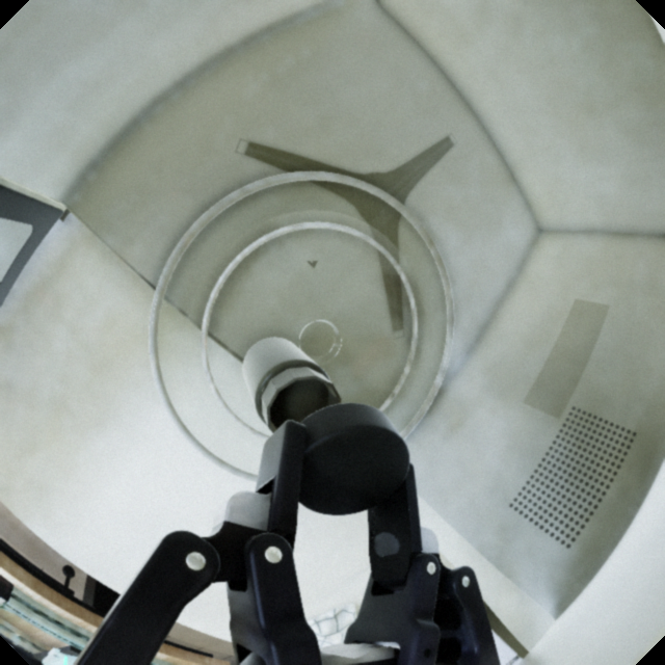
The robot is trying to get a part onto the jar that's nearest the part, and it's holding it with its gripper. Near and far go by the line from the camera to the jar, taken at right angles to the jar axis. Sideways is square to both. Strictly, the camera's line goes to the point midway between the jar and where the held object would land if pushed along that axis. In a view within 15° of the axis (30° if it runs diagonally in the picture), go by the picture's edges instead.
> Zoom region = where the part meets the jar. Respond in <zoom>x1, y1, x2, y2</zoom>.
<zoom>160, 390, 380, 610</zoom>
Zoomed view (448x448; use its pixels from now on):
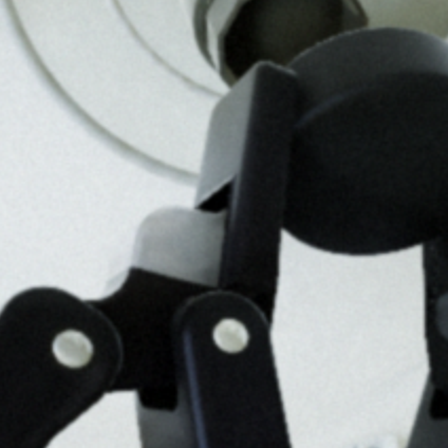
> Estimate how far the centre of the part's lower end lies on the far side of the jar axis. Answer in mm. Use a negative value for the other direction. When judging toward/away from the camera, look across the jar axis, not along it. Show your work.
Leading end at (369, 119), jar at (295, 47)
Gap along the axis ≈ 33.0 mm
Pushed straight on, it lands at (311, 45)
Its miss has a component of 8.2 px away from the camera
Scale that way ≈ 3.66 px/mm
Offset = 8.2 / 3.66 = 2.2 mm
Final answer: 2.2
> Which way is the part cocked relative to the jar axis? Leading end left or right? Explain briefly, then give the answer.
Leading end at (369, 119)
10 mm back along its center line: (382, 154)
If it were straight, that would be at (392, 148)
The difference has a component of 11.8 px left
At about 5.68 px/mm, that's 11.8 / 5.68 = 2.1 mm
Its rear end leans asin(2.1 / 10) = 12° that way, so its leading end points right
Final answer: right
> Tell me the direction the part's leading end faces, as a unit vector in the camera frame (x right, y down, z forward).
[-0.20, -0.30, 0.93]
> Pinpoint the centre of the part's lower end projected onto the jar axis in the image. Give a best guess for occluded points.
(350, 122)
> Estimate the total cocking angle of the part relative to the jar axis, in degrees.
12°
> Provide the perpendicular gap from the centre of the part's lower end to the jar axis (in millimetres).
3.8 mm
